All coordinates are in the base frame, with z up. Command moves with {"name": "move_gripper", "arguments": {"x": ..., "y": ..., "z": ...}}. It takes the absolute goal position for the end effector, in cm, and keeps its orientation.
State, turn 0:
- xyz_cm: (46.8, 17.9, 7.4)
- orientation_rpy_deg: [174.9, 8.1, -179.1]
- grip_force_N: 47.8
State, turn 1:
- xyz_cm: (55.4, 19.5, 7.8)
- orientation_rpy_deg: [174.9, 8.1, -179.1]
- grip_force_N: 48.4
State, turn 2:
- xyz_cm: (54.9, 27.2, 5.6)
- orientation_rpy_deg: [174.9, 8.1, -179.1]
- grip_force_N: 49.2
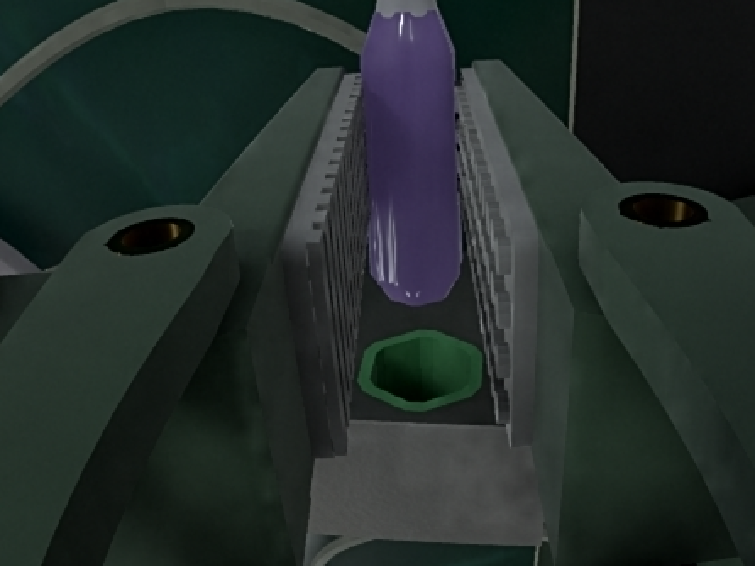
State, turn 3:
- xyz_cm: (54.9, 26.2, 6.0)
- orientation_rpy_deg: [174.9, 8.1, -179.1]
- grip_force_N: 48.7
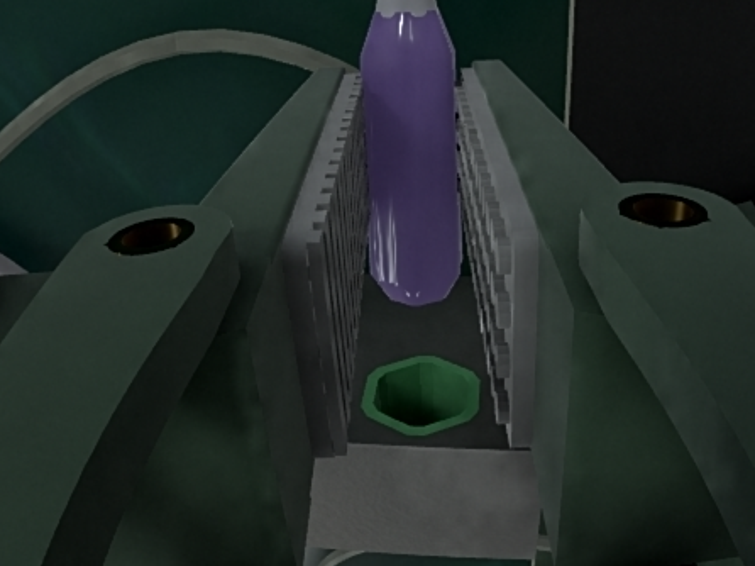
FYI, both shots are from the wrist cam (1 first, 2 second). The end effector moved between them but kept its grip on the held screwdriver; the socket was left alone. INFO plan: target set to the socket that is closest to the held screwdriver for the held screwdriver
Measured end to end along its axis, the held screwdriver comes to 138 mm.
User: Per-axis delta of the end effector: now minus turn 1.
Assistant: (-0.5, 6.7, -1.8)
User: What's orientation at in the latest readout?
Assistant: [174.9, 8.1, -179.1]
